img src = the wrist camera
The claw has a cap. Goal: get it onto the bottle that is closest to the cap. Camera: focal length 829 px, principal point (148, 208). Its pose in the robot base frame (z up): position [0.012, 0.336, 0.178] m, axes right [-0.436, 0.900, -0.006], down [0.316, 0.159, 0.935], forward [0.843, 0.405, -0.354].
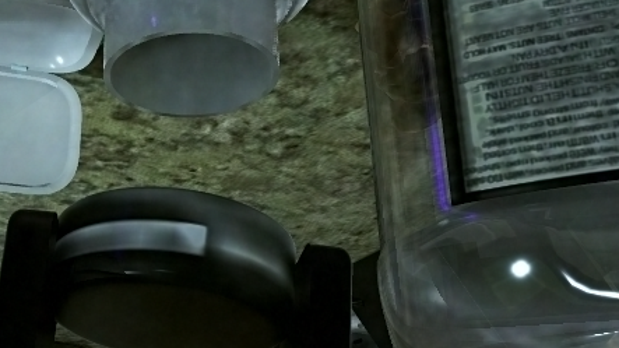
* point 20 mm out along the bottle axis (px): (192, 180)
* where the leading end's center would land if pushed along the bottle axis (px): (173, 79)
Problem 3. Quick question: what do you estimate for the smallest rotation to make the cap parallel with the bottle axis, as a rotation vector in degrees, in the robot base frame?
[-9, 3, 0]
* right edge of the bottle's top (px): (280, 76)
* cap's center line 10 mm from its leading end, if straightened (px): (175, 301)
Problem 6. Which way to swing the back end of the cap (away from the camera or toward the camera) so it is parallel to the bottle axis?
away
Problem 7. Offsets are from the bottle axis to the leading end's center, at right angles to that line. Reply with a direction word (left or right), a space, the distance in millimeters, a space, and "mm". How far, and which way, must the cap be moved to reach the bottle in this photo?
right 3.1 mm
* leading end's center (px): (174, 243)
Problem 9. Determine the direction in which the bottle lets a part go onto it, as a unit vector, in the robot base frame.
[0.00, 0.00, -1.00]
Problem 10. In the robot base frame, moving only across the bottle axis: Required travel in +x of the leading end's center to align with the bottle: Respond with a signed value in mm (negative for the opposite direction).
-1.9
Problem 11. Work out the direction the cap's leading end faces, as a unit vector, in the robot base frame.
[0.05, 0.15, -0.99]
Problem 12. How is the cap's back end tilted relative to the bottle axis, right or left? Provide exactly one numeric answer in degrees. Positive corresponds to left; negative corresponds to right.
6
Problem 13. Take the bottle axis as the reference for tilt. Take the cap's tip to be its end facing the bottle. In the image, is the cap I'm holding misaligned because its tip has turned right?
Yes
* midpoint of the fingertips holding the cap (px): (173, 249)
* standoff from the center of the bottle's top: 31.1 mm
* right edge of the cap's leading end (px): (295, 254)
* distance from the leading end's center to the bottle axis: 3.1 mm
